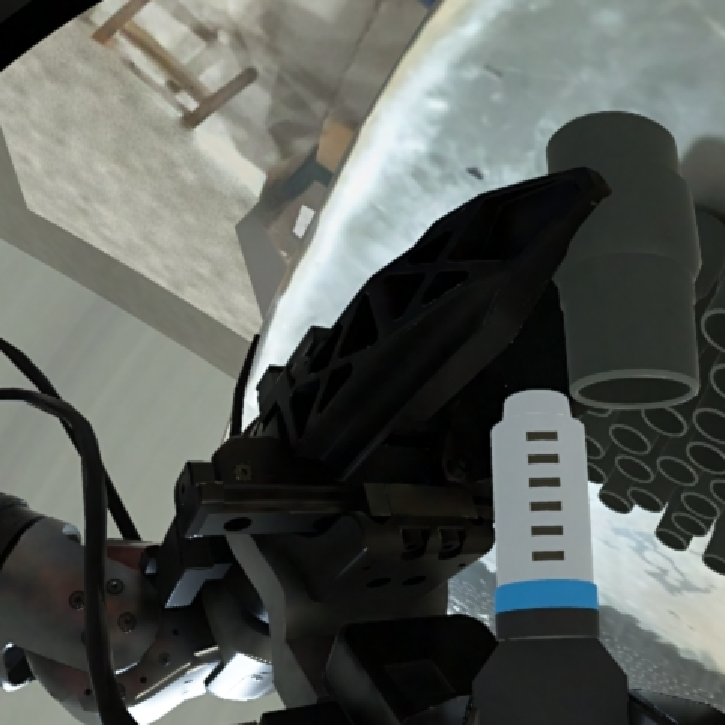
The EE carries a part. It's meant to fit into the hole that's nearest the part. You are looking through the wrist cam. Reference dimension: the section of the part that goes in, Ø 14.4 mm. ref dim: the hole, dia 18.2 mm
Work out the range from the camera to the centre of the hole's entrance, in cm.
11.3 cm

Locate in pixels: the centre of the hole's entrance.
(634, 393)

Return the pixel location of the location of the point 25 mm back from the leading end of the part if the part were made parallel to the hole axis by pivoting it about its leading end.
(543, 556)

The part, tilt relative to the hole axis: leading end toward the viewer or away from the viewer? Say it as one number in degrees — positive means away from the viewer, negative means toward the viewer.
7

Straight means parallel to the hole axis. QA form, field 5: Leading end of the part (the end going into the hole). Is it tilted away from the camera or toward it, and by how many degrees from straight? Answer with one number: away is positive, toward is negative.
7°

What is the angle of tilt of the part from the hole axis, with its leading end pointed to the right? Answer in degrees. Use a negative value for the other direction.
-1

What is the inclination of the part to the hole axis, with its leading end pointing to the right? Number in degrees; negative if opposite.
-1

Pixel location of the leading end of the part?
(536, 402)

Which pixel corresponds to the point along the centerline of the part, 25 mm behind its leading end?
(544, 553)

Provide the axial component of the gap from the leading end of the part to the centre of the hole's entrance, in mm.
1

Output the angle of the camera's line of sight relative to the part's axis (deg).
67

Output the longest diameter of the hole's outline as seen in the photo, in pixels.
115

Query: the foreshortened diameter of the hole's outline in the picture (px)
32
